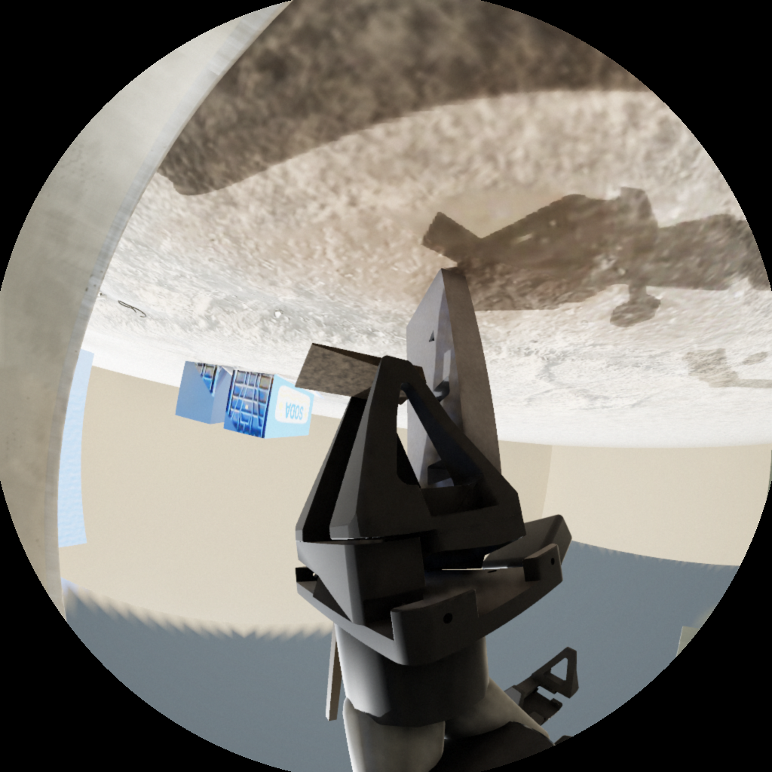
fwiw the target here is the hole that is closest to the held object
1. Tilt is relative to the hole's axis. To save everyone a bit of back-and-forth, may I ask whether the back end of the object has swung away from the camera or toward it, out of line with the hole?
Toward

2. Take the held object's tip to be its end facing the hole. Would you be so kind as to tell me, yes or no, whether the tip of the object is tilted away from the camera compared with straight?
Yes

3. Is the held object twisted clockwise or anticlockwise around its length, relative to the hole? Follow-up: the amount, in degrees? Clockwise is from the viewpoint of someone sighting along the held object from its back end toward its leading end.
4° anticlockwise

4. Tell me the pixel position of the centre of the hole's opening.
[436, 395]

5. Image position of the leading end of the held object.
[411, 386]

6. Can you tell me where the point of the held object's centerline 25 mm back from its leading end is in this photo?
[367, 378]

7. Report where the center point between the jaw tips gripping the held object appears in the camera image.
[379, 376]

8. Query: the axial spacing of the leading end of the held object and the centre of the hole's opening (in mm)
14.5

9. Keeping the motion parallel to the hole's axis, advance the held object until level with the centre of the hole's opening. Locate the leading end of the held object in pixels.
[437, 391]

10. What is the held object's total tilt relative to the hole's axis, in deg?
13
